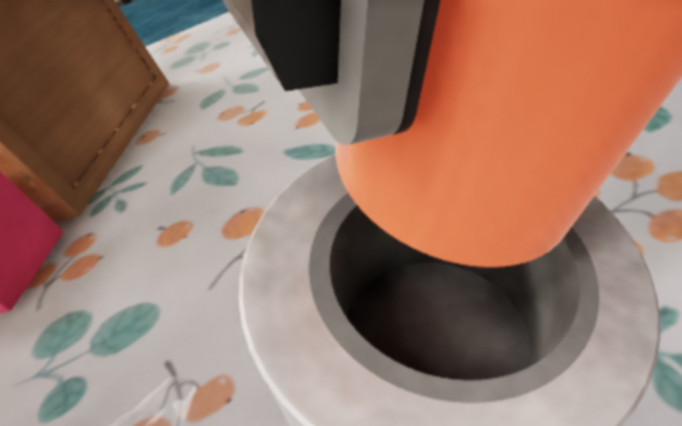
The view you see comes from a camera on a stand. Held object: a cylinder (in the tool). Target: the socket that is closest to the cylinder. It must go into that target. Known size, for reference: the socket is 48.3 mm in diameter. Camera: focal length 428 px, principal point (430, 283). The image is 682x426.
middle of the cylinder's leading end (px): (457, 172)
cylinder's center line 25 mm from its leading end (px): (506, 34)
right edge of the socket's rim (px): (580, 288)
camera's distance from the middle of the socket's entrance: 8.3 cm
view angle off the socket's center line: 39 degrees
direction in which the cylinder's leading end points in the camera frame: [-0.22, 0.55, 0.80]
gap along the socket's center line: 1.20 cm
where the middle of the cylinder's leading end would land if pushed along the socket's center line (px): (448, 217)
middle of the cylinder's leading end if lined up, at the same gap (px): (467, 218)
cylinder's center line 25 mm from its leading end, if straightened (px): (485, 30)
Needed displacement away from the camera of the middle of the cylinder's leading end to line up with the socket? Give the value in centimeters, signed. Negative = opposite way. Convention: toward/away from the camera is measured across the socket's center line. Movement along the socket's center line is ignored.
-1.09
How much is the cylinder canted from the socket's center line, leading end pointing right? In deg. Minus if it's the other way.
-7
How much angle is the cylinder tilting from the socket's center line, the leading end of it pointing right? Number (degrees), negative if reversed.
-7
